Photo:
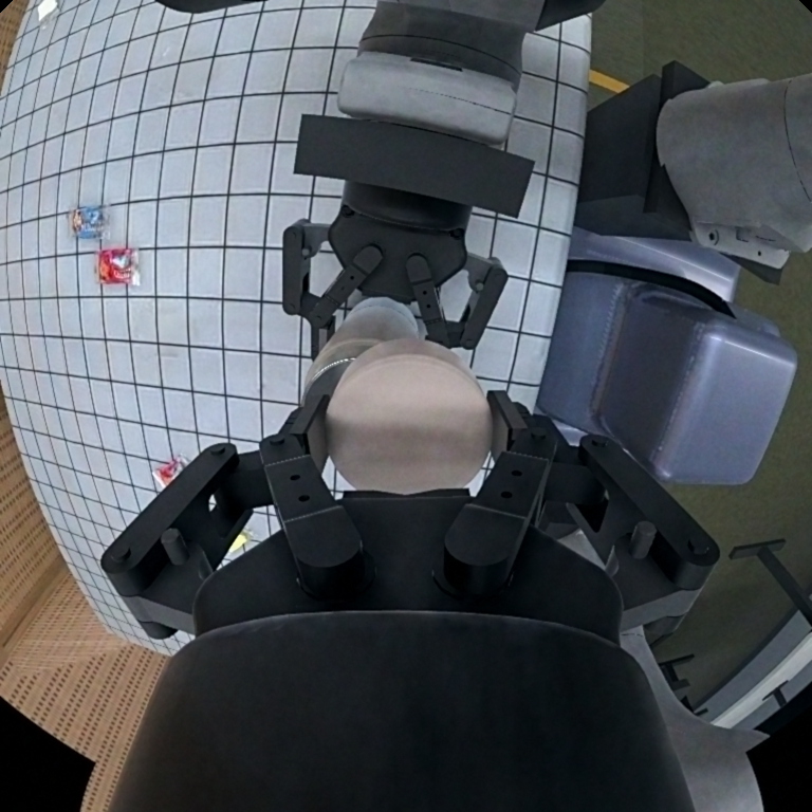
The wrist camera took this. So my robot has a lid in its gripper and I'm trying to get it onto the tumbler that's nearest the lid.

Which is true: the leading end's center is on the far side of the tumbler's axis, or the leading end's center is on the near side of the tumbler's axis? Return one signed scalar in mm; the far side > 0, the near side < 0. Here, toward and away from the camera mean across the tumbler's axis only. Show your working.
Leading end at [408, 411], tumbler at [360, 416]
Gap along the axis ≈ 9.5 mm
Pushed straight on, it lands at [408, 402]
Its miss has a component of 19.9 px to the near side
Scale that way ≈ 2.01 px/mm
Offset = 19.9 / 2.01 = 9.9 mm
Final answer: -9.9

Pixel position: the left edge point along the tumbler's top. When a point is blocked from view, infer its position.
[299, 409]

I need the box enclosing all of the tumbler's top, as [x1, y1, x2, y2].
[299, 357, 422, 468]

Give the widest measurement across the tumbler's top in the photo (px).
123 px

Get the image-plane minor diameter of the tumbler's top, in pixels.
110 px

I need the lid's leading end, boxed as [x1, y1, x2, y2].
[334, 338, 482, 473]

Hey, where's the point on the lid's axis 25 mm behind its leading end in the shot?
[408, 438]

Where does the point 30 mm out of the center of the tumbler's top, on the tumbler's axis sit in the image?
[352, 449]

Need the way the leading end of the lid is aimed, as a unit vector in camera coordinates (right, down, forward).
[0.00, -0.40, 0.92]
